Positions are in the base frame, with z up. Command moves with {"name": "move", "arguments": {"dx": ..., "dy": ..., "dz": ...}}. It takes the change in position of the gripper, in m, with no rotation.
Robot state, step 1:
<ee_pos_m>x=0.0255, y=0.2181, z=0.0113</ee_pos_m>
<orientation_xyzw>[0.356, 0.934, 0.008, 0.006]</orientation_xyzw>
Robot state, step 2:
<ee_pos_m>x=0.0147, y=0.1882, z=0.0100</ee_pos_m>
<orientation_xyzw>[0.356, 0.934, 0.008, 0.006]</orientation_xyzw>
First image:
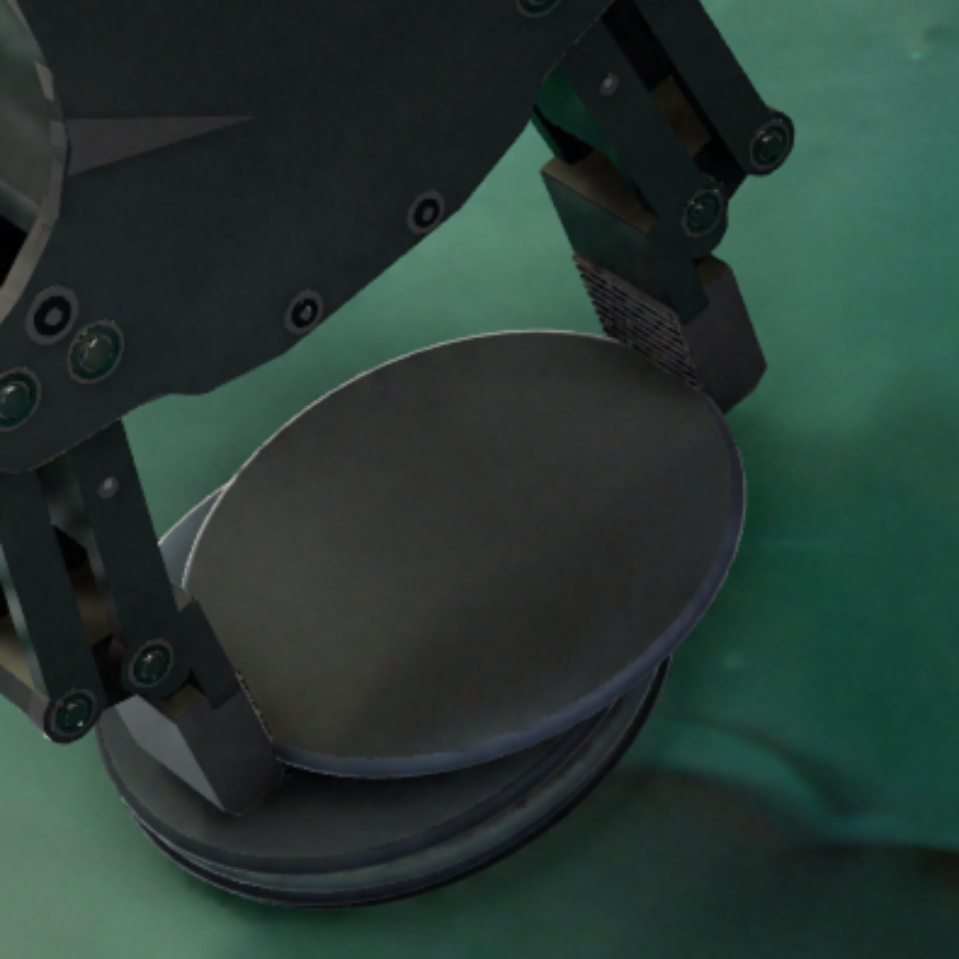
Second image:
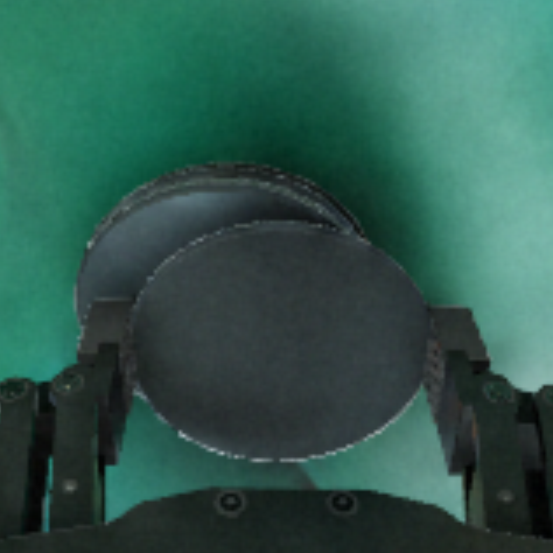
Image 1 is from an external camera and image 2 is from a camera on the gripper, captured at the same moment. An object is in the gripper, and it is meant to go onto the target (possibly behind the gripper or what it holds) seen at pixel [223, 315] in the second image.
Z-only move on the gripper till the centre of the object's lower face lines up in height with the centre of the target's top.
{"name": "move", "arguments": {"dx": 0.0000, "dy": 0.0000, "dz": -0.0041}}
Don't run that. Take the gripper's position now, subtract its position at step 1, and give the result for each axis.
x=-0.0108, y=-0.0299, z=-0.0013
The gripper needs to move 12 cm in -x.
{"name": "move", "arguments": {"dx": -0.1200, "dy": 0.0000, "dz": 0.0000}}
